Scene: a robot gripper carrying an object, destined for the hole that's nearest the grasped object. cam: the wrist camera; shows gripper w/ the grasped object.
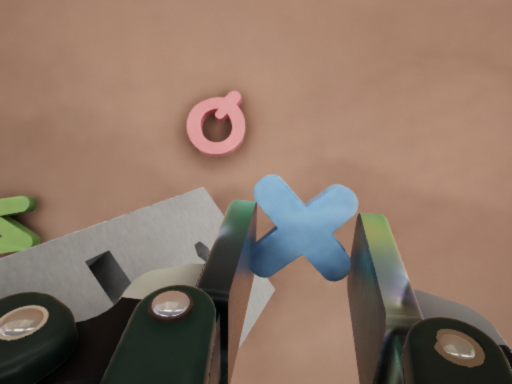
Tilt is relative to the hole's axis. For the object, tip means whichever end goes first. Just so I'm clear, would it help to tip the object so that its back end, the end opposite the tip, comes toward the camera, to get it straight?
Yes
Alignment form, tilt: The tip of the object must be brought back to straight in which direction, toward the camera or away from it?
The tip must be brought back 11.4° away from the camera.
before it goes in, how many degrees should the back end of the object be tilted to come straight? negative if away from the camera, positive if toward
+11.4°
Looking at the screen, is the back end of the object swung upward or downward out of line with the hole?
upward
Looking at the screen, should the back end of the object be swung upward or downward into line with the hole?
downward
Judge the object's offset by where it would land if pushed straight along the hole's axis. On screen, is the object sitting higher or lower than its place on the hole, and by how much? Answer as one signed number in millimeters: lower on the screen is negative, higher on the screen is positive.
-10 mm
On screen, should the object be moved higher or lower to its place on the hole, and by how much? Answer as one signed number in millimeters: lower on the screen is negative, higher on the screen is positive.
+10 mm
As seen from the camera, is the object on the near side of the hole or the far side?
far
